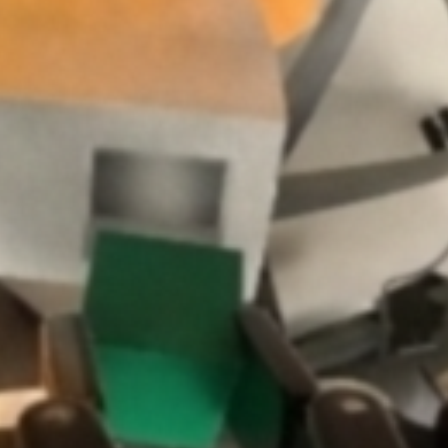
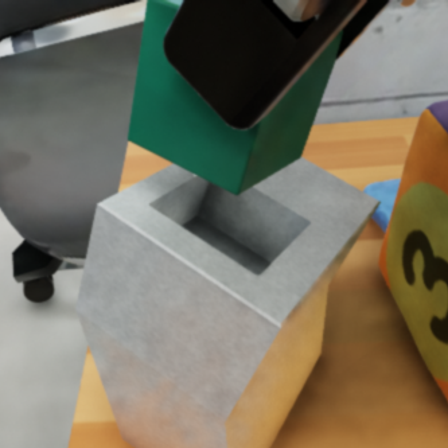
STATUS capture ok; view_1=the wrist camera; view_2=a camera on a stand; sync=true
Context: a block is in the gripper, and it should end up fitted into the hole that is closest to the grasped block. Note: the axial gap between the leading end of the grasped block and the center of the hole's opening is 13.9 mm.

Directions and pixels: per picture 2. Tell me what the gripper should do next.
Tilt the block's tail end 6° to the right and 3° nearer to the camera, pivoting on its leading end. Twist it 3° anticlockwise, as seen from its tail end. Move the block 9 mm to the right. Then guide it straight in.
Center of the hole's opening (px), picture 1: (155, 212)
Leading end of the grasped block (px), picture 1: (161, 287)
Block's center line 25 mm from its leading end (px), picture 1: (151, 383)
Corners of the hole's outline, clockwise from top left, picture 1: (86, 146), (236, 160), (218, 274), (81, 260)
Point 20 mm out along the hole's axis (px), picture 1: (150, 272)
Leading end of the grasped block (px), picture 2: (217, 150)
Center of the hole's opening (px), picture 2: (234, 213)
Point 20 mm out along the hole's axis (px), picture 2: (264, 142)
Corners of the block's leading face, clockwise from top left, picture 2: (125, 140), (202, 113), (301, 158), (237, 197)
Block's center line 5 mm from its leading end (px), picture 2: (222, 129)
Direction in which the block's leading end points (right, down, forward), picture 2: [-0.19, 0.78, 0.60]
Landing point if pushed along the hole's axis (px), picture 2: (199, 199)
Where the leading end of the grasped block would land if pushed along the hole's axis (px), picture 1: (163, 246)
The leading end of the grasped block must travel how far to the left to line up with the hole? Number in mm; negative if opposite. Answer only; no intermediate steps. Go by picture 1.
2
